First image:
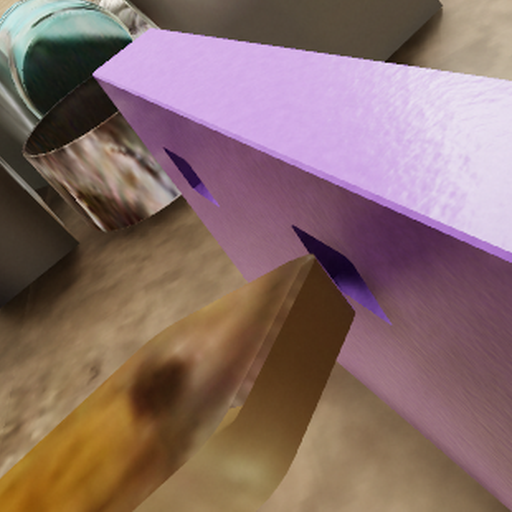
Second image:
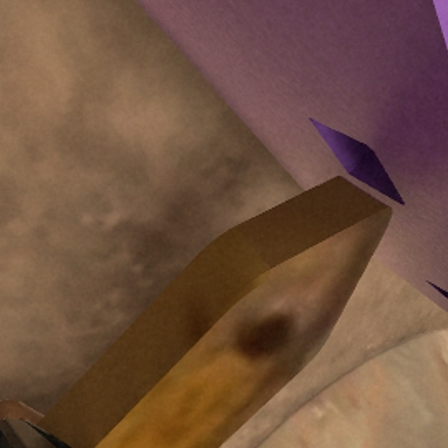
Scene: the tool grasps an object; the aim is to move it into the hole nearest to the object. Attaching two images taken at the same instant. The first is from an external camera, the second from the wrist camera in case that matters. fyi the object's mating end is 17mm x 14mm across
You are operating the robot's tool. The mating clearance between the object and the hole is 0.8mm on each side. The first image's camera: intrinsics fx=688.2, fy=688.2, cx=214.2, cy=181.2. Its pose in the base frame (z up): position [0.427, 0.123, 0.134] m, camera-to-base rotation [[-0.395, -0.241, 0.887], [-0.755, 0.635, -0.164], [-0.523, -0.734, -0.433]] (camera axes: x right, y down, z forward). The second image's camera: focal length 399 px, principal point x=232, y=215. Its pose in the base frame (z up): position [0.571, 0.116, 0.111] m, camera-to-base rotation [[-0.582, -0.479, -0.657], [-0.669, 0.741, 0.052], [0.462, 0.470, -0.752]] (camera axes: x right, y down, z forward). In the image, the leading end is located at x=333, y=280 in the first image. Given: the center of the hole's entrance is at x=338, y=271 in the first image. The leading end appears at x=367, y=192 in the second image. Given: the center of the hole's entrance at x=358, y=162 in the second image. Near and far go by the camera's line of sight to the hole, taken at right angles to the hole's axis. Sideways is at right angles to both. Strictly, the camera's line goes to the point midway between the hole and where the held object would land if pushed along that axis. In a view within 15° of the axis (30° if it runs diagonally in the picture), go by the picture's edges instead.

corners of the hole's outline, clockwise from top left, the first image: x=288, y=222, x=349, y=258, x=392, y=326, x=329, y=282
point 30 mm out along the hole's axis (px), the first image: x=200, y=396
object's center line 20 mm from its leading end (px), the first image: x=240, y=369
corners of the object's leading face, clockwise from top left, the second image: x=339, y=171, x=391, y=204, x=398, y=215, x=347, y=181
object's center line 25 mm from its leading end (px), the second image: x=272, y=290
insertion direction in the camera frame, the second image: [0.67, -0.74, -0.05]
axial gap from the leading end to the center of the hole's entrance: 2.6 mm
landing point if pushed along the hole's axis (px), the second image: x=377, y=181
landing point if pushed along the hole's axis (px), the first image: x=345, y=269
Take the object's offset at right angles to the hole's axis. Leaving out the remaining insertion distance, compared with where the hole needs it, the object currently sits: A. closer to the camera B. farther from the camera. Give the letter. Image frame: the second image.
B
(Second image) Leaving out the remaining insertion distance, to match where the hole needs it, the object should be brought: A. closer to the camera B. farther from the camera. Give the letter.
A
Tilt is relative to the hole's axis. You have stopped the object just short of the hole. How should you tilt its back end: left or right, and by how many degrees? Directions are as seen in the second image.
Right, 2°
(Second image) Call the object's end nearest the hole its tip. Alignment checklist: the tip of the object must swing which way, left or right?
left
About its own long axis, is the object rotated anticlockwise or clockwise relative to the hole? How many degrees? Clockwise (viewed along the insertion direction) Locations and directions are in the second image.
1° anticlockwise
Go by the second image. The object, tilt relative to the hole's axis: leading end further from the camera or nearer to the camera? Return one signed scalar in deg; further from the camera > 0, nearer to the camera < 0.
-2
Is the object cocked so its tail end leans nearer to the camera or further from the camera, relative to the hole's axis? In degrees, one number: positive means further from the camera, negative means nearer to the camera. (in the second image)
2
